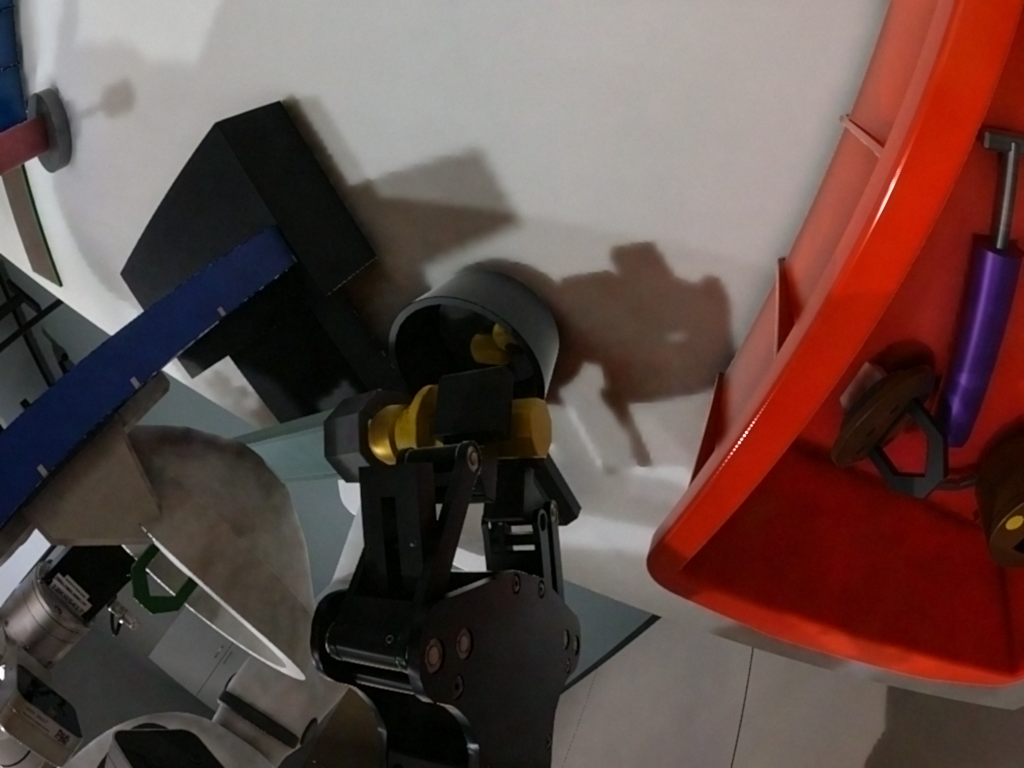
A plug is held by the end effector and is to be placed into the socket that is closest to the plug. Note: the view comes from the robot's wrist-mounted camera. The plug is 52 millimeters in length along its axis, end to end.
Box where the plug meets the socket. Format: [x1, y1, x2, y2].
[240, 270, 540, 570]
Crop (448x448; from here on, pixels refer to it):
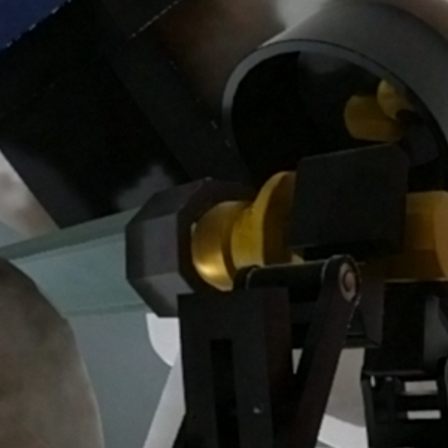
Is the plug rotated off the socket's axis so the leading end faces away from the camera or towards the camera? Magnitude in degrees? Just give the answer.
towards, 12°
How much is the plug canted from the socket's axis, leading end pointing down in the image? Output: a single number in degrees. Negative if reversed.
-6
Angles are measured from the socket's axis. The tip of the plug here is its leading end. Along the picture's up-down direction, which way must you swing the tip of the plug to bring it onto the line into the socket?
Downward
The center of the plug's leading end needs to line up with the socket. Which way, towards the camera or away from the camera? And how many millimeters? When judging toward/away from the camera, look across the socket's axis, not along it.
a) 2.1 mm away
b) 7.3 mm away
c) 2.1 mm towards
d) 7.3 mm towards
b
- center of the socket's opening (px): (230, 246)
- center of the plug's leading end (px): (213, 247)
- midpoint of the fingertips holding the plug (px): (380, 195)
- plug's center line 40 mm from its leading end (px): (389, 239)
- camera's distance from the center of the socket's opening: 16.6 cm
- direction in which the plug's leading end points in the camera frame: [-0.91, 0.09, 0.40]
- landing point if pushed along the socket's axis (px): (204, 249)
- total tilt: 13°
